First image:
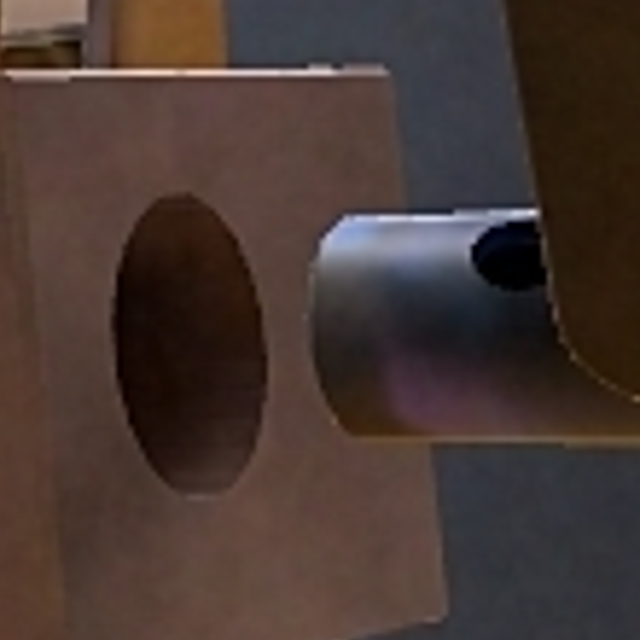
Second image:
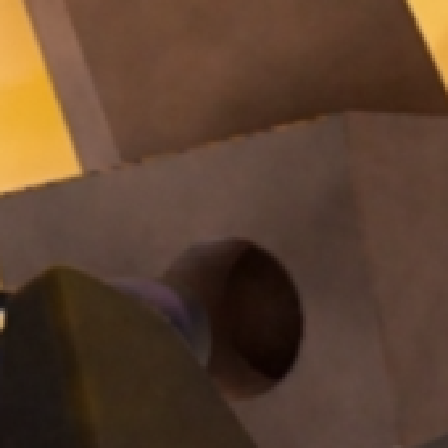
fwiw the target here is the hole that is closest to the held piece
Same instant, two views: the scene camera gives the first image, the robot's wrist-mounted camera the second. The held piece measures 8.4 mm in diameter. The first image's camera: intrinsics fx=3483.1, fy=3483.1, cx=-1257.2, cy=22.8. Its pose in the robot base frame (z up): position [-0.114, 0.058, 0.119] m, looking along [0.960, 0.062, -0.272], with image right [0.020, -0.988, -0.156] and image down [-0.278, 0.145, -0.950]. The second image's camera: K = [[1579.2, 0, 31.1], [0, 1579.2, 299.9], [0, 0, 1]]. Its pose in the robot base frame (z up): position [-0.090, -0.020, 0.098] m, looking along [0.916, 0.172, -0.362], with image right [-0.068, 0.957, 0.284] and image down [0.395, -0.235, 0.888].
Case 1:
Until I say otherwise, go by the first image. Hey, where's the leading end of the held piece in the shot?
[347, 329]

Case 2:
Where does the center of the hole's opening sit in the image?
[191, 346]

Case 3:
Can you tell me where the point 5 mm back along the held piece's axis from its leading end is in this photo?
[486, 327]

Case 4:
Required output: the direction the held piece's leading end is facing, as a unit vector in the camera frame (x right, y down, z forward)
[-0.70, 0.08, 0.71]

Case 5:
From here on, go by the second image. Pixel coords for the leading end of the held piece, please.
[163, 335]

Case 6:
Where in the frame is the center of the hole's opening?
[226, 319]

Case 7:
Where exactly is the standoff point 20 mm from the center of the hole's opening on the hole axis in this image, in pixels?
[76, 347]

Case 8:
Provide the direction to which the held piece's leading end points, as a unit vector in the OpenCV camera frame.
[0.63, -0.06, 0.77]

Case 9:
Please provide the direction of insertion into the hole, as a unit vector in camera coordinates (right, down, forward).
[0.56, -0.08, 0.82]

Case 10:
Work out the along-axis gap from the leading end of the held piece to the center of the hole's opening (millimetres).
4.9 mm

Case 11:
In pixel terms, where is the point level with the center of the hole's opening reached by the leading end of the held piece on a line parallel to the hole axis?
[196, 329]

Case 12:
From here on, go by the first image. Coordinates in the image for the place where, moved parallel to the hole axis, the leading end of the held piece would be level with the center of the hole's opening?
[223, 334]

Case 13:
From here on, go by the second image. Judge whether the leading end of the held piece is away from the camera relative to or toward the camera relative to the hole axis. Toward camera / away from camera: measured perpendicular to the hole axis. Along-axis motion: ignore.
away

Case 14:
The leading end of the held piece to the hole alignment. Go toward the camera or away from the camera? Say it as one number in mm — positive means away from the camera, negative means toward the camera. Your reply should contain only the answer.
-2.6

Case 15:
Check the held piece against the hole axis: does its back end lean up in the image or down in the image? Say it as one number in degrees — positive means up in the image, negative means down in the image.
2

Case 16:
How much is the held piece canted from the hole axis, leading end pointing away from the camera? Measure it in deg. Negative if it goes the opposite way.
-5
